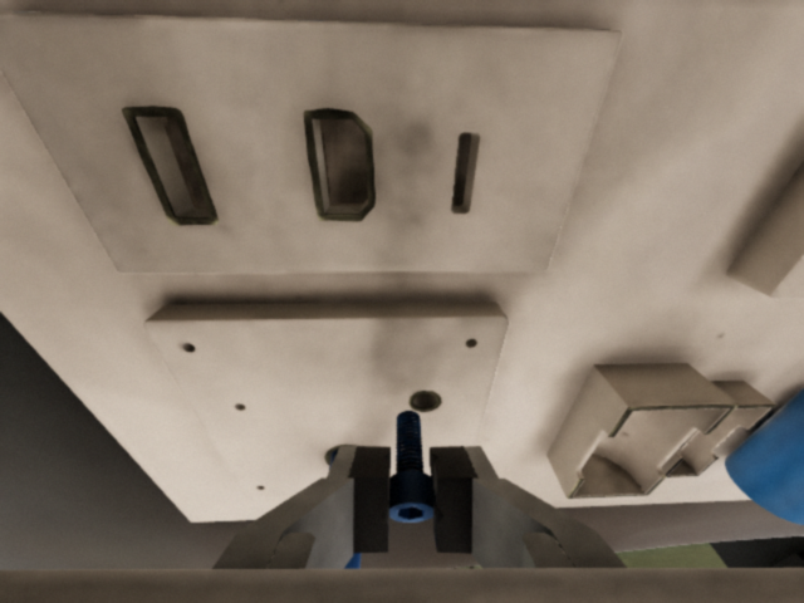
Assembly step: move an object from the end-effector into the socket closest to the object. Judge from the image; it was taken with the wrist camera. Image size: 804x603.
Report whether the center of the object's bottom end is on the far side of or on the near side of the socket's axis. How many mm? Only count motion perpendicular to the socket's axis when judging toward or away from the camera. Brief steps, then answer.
Leading end at (408, 418), socket at (425, 401)
Gap along the axis ≈ 9.4 mm
Pushed straight in, it lands at (406, 395)
Its miss has a component of 7.6 px to the near side
Scale that way ≈ 1.74 px/mm
Offset = 7.6 / 1.74 = 4.4 mm
So: 4.4 mm to the near side
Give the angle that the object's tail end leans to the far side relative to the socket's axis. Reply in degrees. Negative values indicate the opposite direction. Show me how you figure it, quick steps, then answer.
If it were straight, the object would be seen about 55° from end-on
It's seen about 56° from end-on
Its tail end leans 56 - 55 = 1° to the far side, so its leading end points to the near side
So: 1
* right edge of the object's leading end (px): (420, 417)
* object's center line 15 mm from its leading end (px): (409, 462)
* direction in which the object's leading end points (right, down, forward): [-0.01, -0.56, 0.83]
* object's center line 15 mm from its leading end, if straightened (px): (411, 462)
